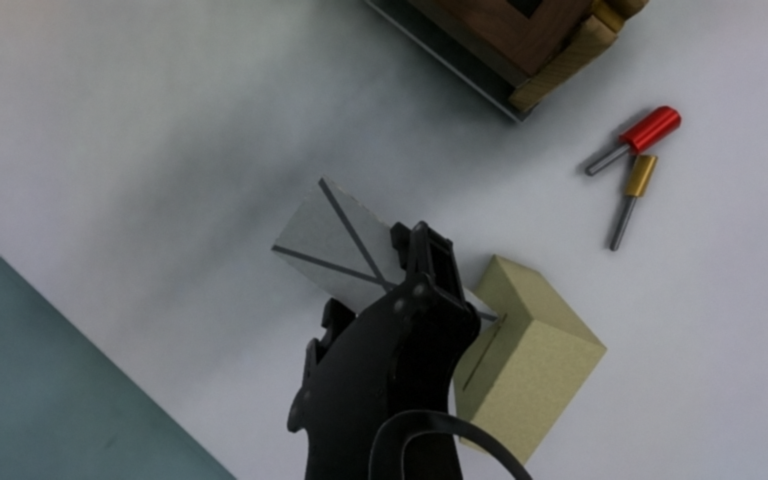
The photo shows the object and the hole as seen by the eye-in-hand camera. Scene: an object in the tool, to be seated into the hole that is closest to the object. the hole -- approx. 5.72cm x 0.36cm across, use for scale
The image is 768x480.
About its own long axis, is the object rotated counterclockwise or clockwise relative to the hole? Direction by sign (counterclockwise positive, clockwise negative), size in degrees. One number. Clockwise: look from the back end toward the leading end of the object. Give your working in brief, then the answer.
Across its leading end, its midline runs from x=434, y=371 to x=500, y=316
Matched to the hole, that would run from x=434, y=373 to x=500, y=314
So it's rolled about 5° clockwise
So: -5
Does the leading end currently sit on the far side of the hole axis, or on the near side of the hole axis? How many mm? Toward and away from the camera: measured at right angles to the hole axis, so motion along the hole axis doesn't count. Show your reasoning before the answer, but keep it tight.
Leading end at x=466, y=345, hole at x=483, y=353
Gap along the axis ≈ 9.8 mm
Pushed straight in, it lands at x=481, y=351
Its miss has a component of 3.2 px to the far side
Scale that way ≈ 0.65 px/mm
Offset = 3.2 / 0.65 = 4.9 mm
So: Far side, 4.9 mm
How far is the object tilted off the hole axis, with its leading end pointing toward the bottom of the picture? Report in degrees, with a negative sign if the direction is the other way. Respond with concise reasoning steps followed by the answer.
Leading end at x=466, y=345
50 mm back along its center line: x=401, y=295
If it were straight, that would be at x=388, y=313
The difference has a component of 20.5 px toward the top of the picture
At about 1.72 px/mm, that's 20.5 / 1.72 = 11.9 mm
Its back end leans asin(11.9 / 50) = 14° that way, so its leading end points toward the bottom of the picture
So: 14
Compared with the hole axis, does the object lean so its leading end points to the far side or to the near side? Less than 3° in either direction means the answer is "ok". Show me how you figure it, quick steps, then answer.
If it were straight, the object would be seen about 72° from end-on
It's seen about 61° from end-on
Its back end leans 72 - 61 = 11° to the near side, so its leading end points to the far side
So: Far side
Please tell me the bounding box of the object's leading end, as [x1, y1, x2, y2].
[434, 315, 501, 372]
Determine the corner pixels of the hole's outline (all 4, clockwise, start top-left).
x=506, y=312, x=507, y=315, x=463, y=392, x=462, y=388
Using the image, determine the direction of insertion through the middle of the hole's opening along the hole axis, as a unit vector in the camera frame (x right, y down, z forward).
[0.93, 0.38, -0.03]
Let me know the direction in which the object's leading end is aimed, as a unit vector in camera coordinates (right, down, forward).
[0.78, 0.61, 0.12]
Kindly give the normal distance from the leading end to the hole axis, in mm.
4.9 mm
